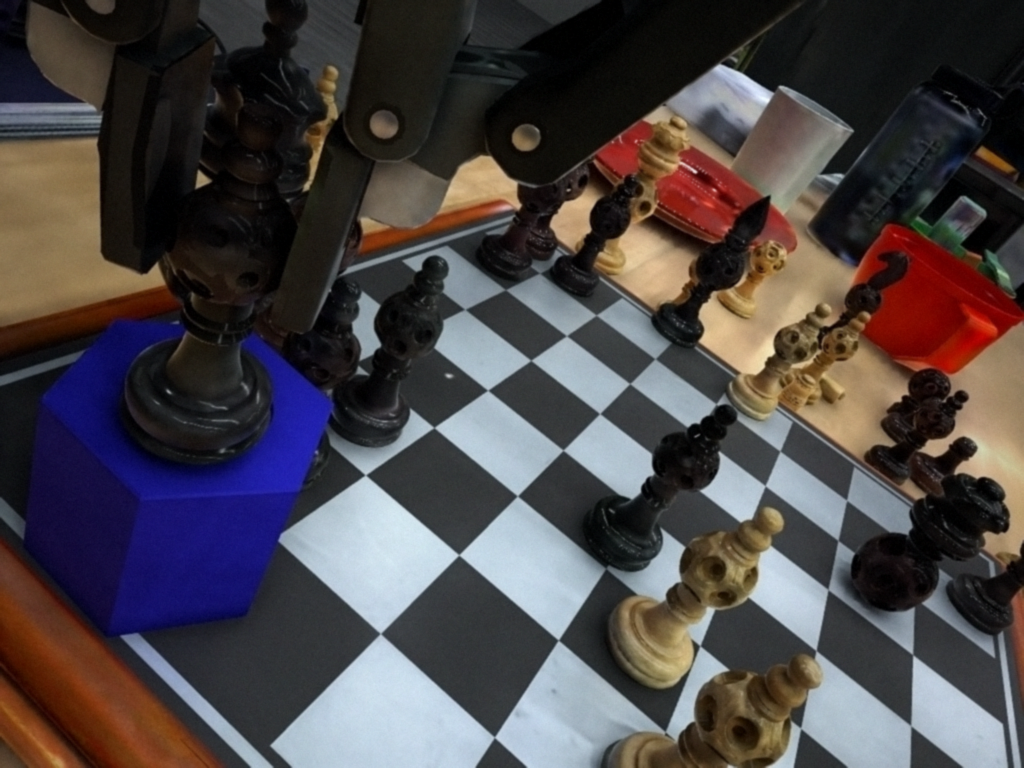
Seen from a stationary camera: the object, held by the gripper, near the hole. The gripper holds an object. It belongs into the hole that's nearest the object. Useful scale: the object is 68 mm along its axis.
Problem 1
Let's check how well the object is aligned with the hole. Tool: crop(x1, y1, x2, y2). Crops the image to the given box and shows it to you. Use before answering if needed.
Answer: crop(0, 0, 600, 600)
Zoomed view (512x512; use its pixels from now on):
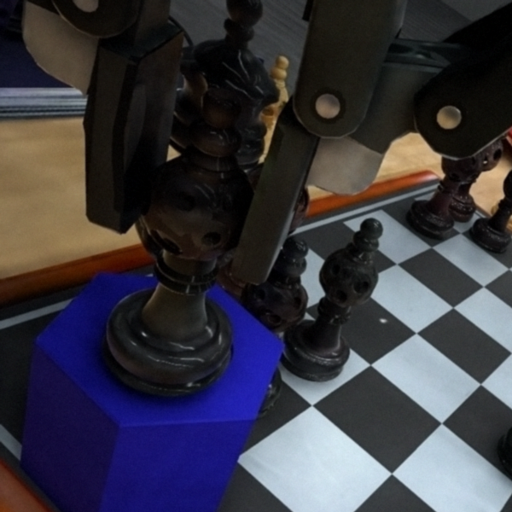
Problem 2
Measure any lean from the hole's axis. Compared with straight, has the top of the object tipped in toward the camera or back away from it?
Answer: It has tipped 3 degrees in toward the camera.
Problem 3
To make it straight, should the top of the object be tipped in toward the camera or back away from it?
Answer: It should be tipped 3 degrees back away from the camera.
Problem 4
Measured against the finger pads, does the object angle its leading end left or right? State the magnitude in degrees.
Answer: 1 deg right
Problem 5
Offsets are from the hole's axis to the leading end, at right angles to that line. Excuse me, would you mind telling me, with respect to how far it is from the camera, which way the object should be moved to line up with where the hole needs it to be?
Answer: Farther from the camera
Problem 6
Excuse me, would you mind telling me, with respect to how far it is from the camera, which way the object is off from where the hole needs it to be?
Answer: Too near the camera
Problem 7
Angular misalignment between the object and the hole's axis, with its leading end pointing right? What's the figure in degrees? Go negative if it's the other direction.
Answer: 3
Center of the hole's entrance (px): x=174, y=341
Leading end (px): x=171, y=351
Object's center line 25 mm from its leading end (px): x=187, y=274
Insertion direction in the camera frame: [-0.43, 0.72, 0.54]
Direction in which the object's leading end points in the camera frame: [-0.39, 0.70, 0.60]
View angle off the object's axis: 43 deg
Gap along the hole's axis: 4.6 mm
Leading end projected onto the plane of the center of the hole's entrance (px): x=168, y=364
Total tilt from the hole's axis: 4 deg
